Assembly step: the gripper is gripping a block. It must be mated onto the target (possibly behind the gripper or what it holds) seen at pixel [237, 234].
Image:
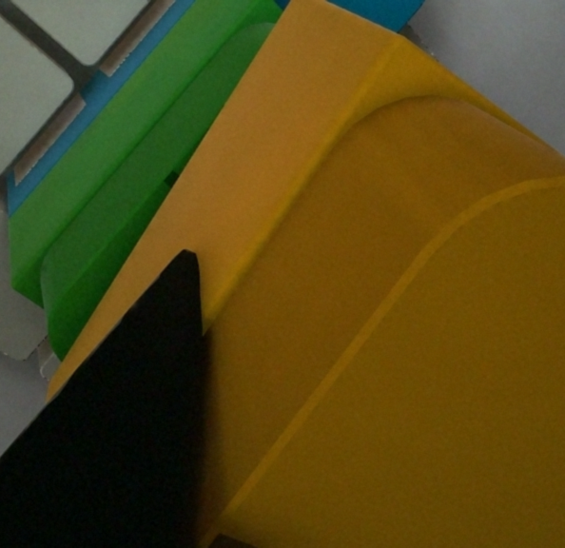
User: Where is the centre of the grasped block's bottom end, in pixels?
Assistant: [258, 257]

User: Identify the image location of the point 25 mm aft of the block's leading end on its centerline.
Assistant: [292, 353]

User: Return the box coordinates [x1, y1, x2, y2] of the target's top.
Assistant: [50, 35, 413, 417]

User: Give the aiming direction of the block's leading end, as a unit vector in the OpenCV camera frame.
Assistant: [-0.17, -0.42, 0.89]

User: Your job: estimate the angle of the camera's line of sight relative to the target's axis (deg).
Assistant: 24

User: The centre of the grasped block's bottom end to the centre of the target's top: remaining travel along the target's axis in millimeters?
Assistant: 8 mm

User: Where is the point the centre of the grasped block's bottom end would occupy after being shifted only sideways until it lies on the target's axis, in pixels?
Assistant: [253, 251]

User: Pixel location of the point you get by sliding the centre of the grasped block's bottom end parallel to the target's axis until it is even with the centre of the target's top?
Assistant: [241, 239]

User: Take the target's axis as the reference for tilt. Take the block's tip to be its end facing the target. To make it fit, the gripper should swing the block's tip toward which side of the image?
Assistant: Left

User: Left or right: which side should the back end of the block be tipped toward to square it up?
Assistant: Right

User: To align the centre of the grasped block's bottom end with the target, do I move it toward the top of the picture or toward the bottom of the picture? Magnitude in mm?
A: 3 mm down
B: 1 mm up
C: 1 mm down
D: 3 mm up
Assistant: B

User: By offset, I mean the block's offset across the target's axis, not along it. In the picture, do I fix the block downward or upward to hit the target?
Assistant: Fix it upward in the picture.

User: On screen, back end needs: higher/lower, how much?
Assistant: Higher, 4°

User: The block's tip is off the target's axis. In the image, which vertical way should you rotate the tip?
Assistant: Down

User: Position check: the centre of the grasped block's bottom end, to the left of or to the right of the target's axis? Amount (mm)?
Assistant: 1 mm right

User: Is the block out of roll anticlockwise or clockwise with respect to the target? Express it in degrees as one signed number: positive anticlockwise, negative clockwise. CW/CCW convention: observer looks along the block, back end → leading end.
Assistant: 11

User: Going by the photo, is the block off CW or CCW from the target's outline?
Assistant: It's off 11° CCW.

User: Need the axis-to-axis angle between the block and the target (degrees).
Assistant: 10
